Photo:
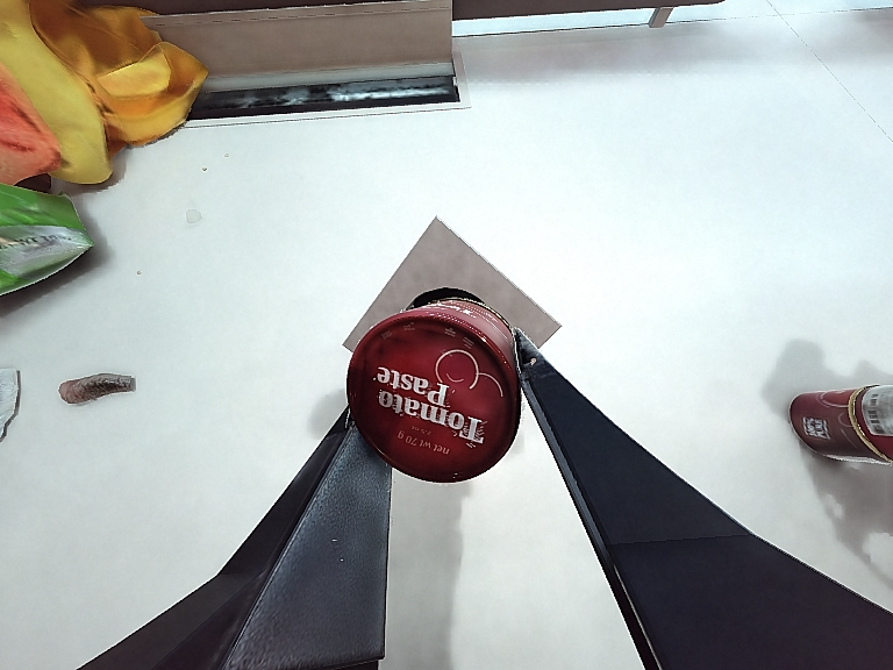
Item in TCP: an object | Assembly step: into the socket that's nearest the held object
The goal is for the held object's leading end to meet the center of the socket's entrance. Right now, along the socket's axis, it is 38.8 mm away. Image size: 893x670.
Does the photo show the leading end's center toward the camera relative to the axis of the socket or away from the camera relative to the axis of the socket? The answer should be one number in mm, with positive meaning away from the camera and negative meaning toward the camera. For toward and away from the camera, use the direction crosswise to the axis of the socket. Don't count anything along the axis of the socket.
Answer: -3.1

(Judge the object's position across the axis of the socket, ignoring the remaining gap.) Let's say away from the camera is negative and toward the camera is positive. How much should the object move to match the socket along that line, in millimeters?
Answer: -3.1 mm

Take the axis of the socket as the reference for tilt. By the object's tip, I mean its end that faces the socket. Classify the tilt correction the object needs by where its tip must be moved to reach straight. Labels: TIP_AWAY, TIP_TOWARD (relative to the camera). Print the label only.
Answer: TIP_TOWARD

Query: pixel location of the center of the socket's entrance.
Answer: [448, 338]

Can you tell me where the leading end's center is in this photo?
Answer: [455, 362]

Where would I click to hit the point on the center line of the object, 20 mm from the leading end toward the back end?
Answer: [442, 379]

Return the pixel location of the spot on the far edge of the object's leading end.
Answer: [442, 419]

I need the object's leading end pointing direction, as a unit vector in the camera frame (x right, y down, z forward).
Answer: [0.26, -0.20, 0.95]

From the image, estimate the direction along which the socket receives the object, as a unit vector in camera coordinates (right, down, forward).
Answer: [0.09, -0.30, 0.95]

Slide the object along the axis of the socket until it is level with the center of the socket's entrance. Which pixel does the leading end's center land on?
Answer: [459, 335]

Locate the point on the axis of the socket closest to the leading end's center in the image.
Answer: [440, 366]
